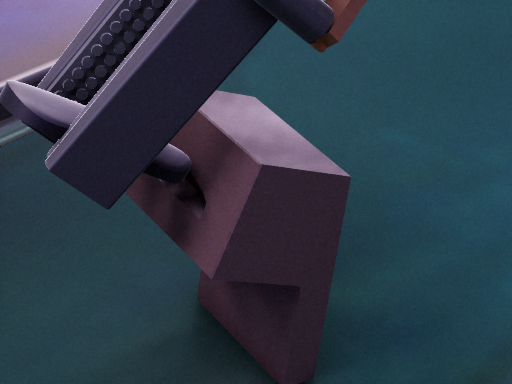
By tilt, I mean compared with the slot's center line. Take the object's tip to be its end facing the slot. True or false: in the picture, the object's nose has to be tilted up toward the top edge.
True
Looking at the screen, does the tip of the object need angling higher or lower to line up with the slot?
Higher
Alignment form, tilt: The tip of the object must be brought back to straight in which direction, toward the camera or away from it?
The tip must be brought back 10.3° away from the camera.
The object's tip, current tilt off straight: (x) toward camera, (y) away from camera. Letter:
x
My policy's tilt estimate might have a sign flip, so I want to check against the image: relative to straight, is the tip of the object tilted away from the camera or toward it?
The tip is tilted toward the camera.
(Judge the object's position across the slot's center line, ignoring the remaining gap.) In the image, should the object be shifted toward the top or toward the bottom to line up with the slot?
Toward the bottom
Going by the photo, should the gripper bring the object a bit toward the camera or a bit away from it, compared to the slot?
A bit away from the camera, 2 mm.
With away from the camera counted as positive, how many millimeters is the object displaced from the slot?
-2 mm
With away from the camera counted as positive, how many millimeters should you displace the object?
2 mm
